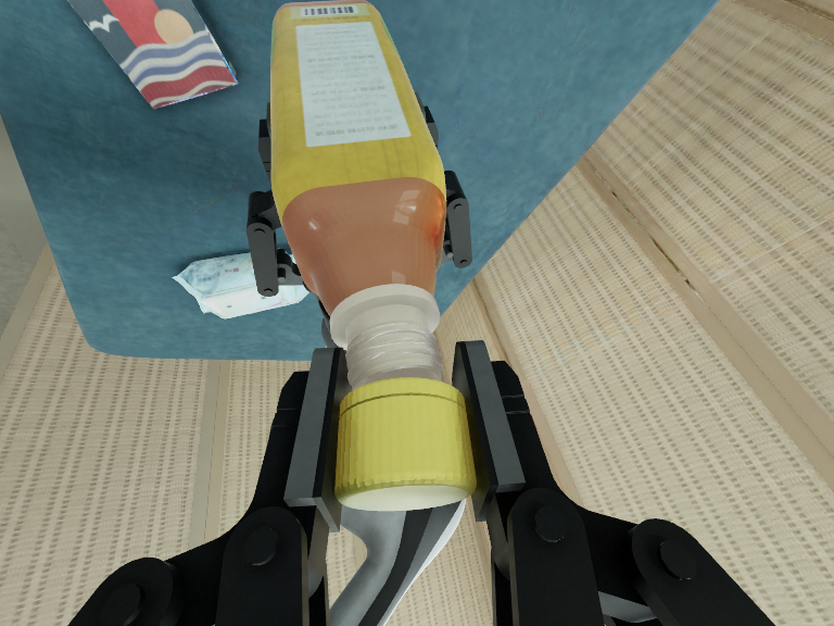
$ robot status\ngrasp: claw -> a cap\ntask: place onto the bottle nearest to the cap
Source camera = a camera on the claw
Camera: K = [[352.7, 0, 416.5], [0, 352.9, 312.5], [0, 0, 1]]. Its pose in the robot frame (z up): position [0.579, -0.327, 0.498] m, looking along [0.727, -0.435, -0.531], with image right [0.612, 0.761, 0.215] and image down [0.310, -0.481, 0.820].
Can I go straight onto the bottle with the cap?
No. Swing the cap's tail end 8° right and 5° away from the camera, pivoting on its leading end. Shift the cap 5.8 mm away from the camera. Then slide it straight on.

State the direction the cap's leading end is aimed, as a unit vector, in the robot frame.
[0.16, 0.06, -0.99]

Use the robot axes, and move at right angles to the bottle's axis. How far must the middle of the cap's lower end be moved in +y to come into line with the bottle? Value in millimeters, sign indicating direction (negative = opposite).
-3.6

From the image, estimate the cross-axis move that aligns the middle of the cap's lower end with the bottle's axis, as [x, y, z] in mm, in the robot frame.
[4.6, -3.6, 0.0]

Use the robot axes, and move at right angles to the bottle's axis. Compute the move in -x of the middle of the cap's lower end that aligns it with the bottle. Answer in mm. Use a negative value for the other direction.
-4.6

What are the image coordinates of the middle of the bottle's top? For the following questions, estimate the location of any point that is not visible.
[398, 385]

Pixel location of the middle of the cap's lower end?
[402, 404]

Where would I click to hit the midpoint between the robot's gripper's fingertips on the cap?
[401, 383]

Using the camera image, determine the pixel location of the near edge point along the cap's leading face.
[397, 375]

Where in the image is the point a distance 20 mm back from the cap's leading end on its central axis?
[406, 492]

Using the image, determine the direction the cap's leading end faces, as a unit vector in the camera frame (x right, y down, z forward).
[-0.07, -0.79, 0.61]

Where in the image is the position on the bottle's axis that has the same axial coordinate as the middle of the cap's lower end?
[403, 412]

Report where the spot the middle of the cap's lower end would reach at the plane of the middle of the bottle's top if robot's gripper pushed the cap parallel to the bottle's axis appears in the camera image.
[397, 377]
